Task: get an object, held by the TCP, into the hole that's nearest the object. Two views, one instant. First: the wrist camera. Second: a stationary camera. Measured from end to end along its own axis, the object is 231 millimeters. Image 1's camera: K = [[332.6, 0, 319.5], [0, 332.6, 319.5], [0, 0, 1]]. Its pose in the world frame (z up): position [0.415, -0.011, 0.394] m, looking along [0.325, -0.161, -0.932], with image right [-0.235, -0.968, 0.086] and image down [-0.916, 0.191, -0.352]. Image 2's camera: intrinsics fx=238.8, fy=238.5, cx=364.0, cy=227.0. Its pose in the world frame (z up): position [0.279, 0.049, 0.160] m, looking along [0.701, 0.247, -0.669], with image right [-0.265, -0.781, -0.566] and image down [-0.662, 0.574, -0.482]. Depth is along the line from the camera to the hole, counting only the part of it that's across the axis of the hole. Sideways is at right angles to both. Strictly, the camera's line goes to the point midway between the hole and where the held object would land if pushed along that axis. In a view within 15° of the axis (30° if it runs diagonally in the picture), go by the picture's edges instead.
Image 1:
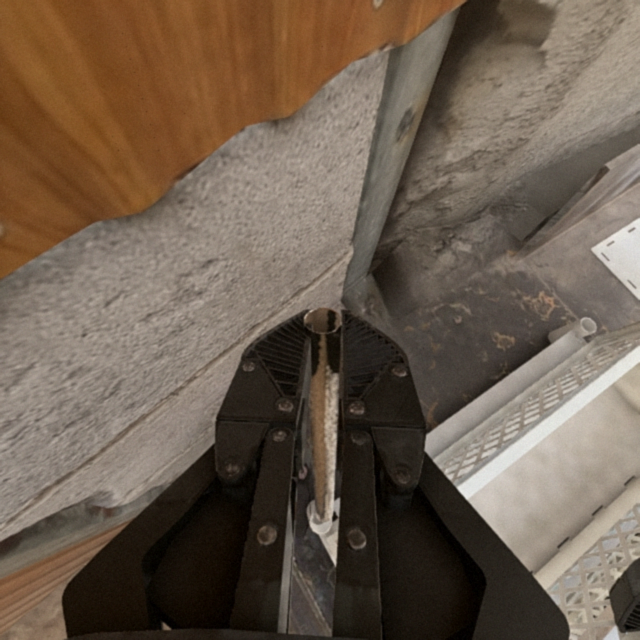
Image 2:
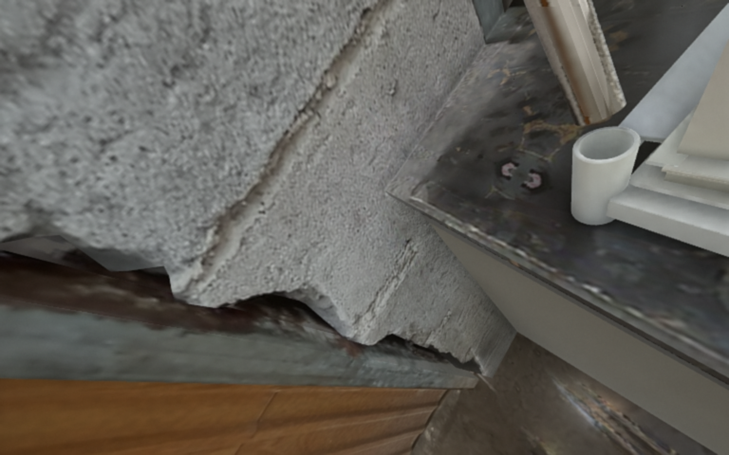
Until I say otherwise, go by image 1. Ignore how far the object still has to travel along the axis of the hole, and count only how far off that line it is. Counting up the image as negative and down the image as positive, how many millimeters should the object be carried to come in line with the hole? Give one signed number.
+8.5 mm

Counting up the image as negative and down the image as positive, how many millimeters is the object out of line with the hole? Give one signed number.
-8.5 mm

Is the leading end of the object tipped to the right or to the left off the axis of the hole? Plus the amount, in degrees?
right, 5 degrees

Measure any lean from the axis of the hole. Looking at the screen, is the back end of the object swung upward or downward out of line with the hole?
upward

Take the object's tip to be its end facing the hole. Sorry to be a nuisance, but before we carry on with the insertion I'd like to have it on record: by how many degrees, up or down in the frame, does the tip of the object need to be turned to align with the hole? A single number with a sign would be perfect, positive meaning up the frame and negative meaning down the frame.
+26°
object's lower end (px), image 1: [324, 512]
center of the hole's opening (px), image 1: [320, 521]
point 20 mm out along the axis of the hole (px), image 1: [322, 526]
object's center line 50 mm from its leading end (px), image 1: [324, 490]
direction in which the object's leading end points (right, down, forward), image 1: [0.01, 0.73, 0.68]
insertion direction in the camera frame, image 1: [-0.09, 0.35, 0.93]
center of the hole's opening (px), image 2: [604, 143]
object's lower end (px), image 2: [599, 113]
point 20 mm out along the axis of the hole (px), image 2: [610, 105]
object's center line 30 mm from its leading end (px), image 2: [573, 44]
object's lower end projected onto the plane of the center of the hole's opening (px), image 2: [597, 130]
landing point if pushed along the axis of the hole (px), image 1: [323, 510]
